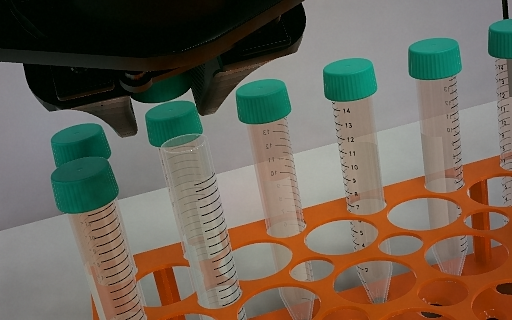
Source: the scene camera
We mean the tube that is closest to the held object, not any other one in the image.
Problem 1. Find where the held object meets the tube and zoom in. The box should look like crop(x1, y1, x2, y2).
crop(100, 40, 230, 170)
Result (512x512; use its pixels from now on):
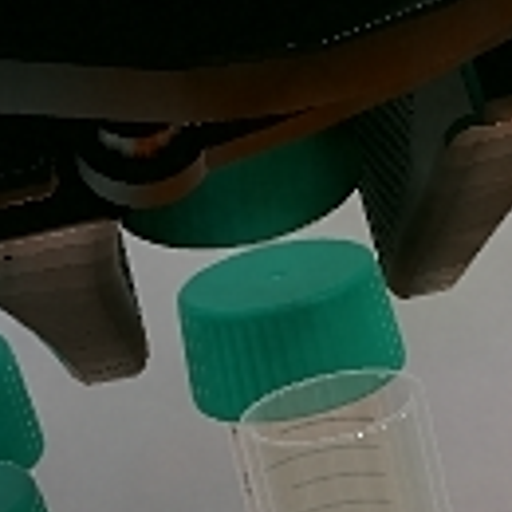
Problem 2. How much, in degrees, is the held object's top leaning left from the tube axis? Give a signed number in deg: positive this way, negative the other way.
-1
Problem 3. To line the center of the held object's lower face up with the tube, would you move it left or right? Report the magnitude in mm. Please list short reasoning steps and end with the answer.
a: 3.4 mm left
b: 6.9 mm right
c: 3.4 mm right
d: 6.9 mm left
Lower end at [238, 186], tube at [331, 406]
Gap along the axis ≈ 21.1 mm
Pushed straight on, it lands at [293, 415]
Its miss has a component of 39.1 px left
Scale that way ≈ 11.58 px/mm
Offset = 39.1 / 11.58 = 3.4 mm
So: c
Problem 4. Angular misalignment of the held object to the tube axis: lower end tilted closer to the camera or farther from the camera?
farther
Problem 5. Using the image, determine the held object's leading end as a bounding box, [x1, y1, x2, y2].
[112, 125, 364, 251]
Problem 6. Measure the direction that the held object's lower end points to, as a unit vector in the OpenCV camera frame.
[0.12, 0.82, 0.56]
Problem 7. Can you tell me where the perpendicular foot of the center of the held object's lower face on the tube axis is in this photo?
[278, 177]
